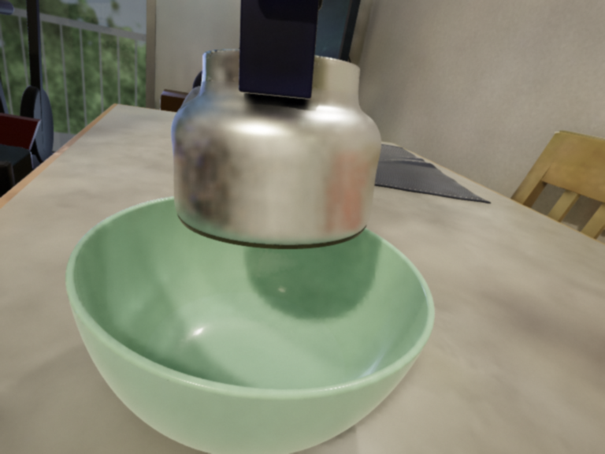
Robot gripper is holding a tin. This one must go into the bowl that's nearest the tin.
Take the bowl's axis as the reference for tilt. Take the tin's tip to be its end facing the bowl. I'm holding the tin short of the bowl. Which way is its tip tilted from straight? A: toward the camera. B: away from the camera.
A
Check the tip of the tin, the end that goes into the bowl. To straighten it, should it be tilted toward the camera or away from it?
Away from it
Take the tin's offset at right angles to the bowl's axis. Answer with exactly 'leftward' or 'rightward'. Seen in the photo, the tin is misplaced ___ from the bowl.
rightward
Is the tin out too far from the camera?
Yes
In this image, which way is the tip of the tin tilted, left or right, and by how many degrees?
Right, 6 degrees
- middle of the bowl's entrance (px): (265, 253)
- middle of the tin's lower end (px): (274, 214)
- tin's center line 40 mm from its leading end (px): (279, 118)
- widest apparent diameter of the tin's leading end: 189 px
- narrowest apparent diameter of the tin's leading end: 56 px
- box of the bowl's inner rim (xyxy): [74, 194, 428, 386]
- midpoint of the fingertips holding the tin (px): (278, 106)
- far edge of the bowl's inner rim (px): (275, 198)
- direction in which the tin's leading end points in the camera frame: [-0.08, 0.94, 0.32]
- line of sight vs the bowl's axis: 61°
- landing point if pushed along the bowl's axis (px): (268, 252)
